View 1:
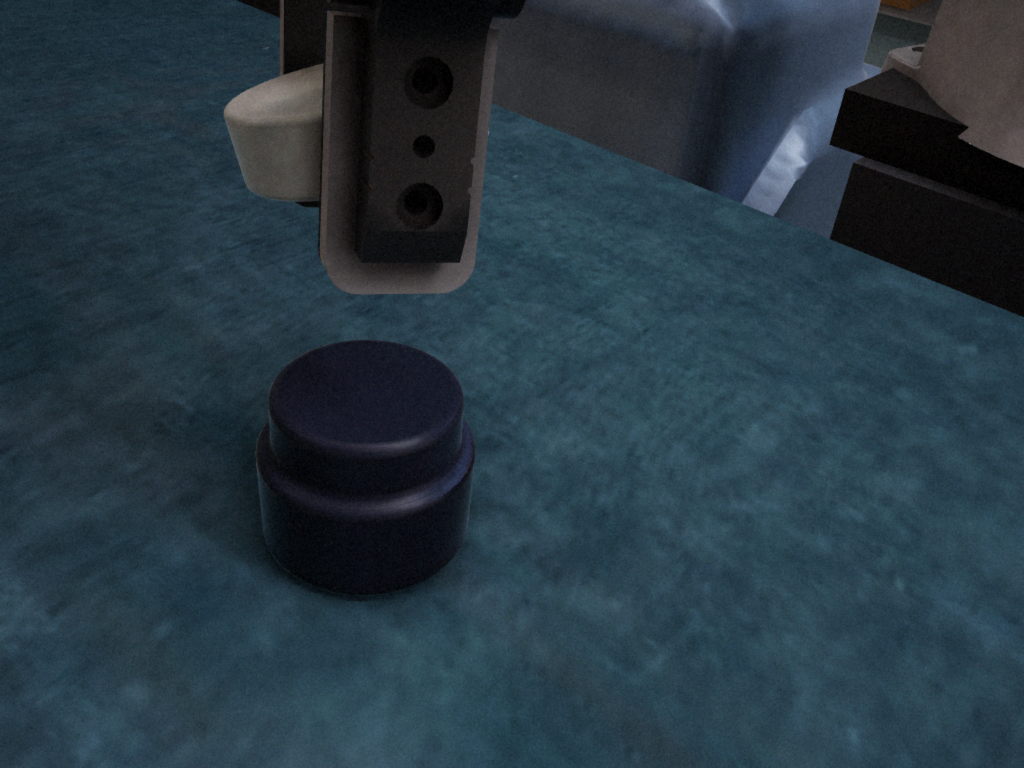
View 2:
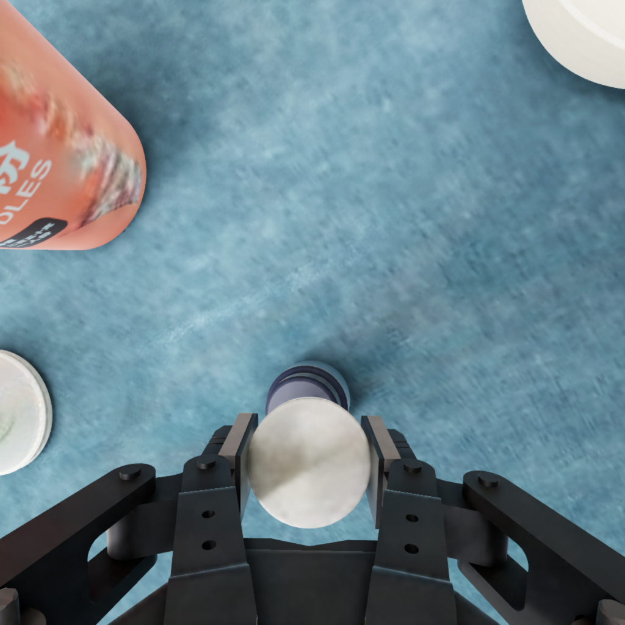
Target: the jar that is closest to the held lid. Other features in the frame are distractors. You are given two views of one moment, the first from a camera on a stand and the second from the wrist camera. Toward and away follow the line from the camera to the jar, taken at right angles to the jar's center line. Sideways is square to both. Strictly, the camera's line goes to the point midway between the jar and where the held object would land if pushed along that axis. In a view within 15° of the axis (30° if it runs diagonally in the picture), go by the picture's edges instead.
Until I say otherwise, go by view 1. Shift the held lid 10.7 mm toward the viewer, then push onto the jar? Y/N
No. Swing the held lid's back end 14 degrees to the right and 7 degrees toward the viewer, pivoting on its leading end. Then make that move, and guide it straight on.

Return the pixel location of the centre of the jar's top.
[367, 388]

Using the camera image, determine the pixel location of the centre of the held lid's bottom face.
[368, 156]

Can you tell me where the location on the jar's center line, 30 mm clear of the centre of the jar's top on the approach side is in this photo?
[367, 235]

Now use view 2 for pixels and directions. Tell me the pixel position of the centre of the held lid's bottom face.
[309, 455]

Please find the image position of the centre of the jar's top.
[301, 414]

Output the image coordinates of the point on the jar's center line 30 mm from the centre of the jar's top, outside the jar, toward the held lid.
[285, 437]

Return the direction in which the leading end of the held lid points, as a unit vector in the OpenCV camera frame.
[-0.01, 0.17, 0.98]

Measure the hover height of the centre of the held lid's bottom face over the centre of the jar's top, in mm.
38.8 mm

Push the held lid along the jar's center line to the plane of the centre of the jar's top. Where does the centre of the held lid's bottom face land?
[323, 421]

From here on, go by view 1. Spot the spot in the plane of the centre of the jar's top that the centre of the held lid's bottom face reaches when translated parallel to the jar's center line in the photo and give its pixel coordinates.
[368, 354]

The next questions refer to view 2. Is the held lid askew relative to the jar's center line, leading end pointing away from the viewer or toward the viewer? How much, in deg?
away, 15 degrees

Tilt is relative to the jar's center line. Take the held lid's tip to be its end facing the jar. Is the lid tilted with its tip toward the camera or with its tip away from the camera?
It's tilted 15° with its tip away from the camera.
